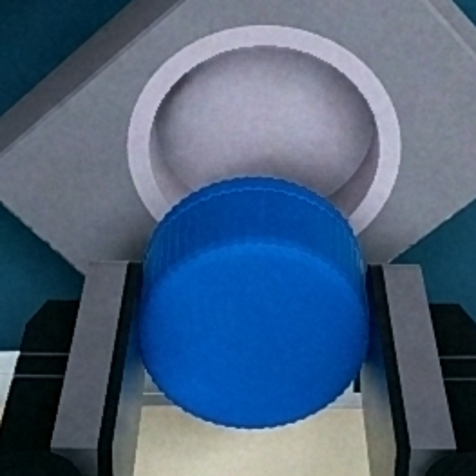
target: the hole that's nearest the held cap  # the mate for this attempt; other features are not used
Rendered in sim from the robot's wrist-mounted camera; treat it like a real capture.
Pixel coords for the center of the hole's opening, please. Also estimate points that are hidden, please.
[264, 151]
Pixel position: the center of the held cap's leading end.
[253, 271]
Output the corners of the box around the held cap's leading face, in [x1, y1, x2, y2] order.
[143, 175, 363, 361]
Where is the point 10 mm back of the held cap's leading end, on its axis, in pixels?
[254, 312]
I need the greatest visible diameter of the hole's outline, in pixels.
230
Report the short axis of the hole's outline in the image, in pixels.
203
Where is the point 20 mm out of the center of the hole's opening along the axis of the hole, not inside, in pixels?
[263, 226]
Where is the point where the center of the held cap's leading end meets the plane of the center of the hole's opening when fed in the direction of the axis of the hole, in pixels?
[253, 256]
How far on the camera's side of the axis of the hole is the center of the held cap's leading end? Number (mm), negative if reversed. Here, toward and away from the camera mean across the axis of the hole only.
-17.0
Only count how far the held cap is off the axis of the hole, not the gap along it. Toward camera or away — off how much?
17.0 mm away from the camera.
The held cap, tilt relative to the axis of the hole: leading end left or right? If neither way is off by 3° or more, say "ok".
ok
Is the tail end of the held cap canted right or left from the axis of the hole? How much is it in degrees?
1° right
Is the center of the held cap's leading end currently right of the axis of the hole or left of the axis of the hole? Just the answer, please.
Left
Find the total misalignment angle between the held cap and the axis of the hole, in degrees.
1
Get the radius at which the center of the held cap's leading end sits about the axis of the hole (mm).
17.1
